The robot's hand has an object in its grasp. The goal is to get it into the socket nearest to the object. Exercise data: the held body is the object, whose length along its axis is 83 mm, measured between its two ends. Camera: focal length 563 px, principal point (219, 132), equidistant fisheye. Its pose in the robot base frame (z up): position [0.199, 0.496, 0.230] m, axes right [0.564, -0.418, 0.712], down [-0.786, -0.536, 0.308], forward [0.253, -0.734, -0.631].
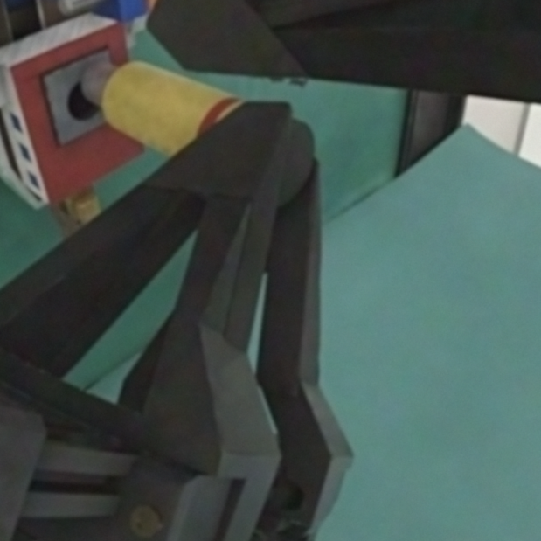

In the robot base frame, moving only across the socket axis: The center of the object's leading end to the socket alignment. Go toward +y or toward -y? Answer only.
-y
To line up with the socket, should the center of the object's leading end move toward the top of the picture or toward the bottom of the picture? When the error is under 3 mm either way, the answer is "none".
down
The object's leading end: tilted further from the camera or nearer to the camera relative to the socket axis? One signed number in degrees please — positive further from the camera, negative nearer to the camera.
1
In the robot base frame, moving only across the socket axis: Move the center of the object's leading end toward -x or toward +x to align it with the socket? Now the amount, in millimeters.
-x, 7 mm
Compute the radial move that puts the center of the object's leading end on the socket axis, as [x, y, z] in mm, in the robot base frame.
[-7.0, -2.4, 0.0]
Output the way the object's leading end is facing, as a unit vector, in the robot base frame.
[0.01, -0.02, -1.00]
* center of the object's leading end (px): (95, 80)
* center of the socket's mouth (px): (85, 100)
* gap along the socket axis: 1 mm
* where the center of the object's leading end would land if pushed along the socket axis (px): (94, 79)
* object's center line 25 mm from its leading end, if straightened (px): (140, 100)
